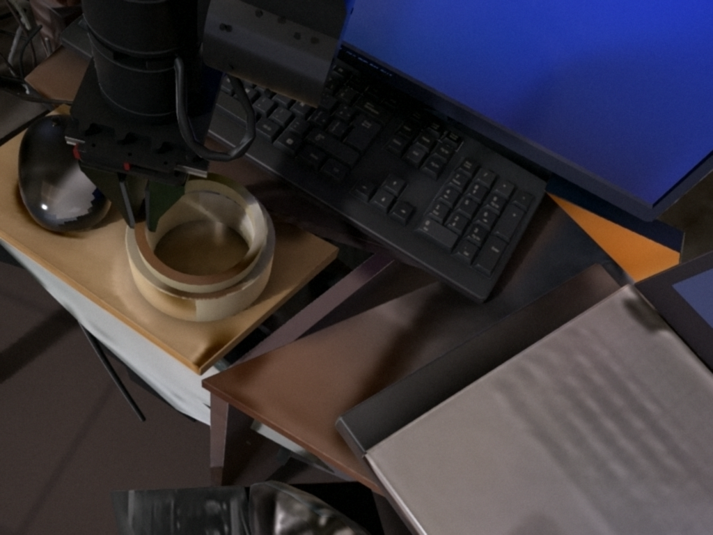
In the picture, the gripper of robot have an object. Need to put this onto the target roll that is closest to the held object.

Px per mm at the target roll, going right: 1.4
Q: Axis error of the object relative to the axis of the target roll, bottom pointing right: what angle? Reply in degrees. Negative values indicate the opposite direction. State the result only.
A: 1
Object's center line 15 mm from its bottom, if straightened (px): [201, 224]
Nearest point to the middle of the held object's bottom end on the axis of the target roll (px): [202, 228]
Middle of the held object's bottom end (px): [201, 235]
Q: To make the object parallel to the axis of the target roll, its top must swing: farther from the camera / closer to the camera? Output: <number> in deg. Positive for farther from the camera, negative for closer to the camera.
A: 7
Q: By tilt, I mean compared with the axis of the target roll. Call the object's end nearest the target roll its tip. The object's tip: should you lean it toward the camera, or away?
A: toward
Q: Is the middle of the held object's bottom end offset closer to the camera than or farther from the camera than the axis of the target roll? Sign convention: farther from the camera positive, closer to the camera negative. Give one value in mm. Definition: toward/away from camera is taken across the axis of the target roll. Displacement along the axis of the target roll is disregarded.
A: -5.6
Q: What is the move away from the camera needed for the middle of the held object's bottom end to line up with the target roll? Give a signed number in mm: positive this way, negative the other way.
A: 5.6
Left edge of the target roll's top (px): [124, 235]
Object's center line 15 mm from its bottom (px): [201, 226]
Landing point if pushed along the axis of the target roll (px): [201, 240]
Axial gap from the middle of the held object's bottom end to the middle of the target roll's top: 7.9 mm
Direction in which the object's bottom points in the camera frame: [-0.21, 0.38, 0.90]
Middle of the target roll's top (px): [202, 234]
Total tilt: 7°
